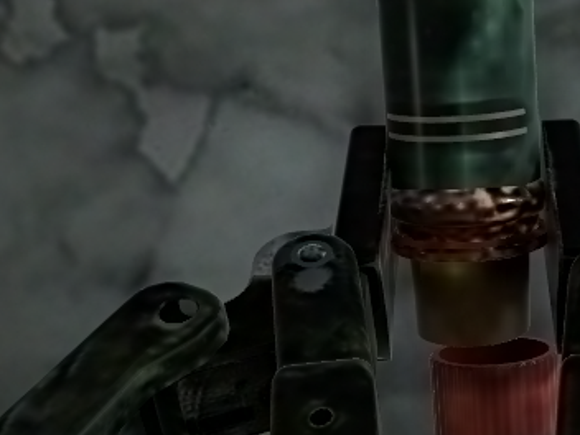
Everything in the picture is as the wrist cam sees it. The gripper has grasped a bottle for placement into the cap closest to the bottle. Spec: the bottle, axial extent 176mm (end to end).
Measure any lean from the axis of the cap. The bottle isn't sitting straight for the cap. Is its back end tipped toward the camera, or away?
Toward

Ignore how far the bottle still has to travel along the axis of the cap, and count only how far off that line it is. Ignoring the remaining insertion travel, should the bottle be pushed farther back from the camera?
Yes.

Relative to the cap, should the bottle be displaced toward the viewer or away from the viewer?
Away from the viewer

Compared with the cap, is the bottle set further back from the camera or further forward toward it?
Further forward

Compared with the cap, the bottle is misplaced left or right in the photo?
Left

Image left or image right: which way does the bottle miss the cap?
Image left
